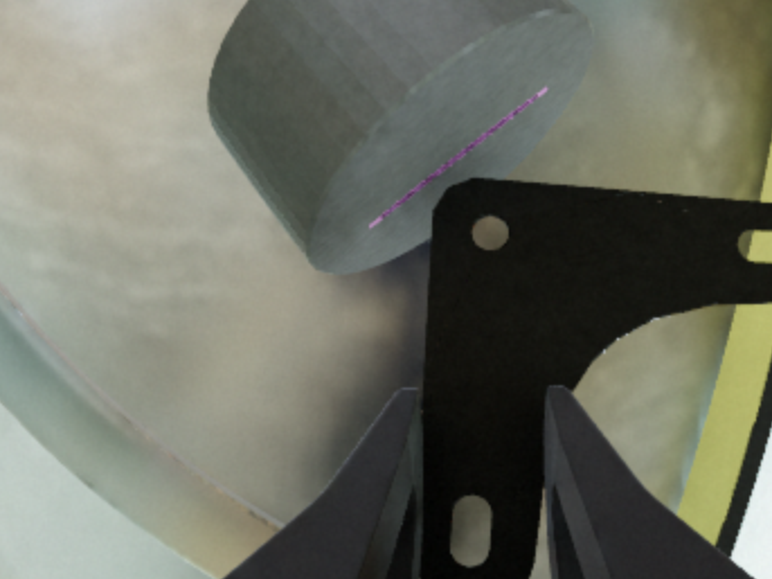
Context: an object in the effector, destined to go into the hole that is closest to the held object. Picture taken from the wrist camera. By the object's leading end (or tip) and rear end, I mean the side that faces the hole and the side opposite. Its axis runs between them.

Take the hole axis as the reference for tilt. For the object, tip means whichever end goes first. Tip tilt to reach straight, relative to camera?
2° toward the camera.
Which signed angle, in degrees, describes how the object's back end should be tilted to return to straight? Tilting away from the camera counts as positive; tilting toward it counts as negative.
+2°
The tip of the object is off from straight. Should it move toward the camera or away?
toward
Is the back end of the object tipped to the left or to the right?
right
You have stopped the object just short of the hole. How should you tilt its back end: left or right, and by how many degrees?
Left, 2°
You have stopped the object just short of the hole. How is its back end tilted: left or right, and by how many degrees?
Right, 2°
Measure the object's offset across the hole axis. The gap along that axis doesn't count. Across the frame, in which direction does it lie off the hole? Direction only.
left
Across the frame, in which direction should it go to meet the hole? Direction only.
right
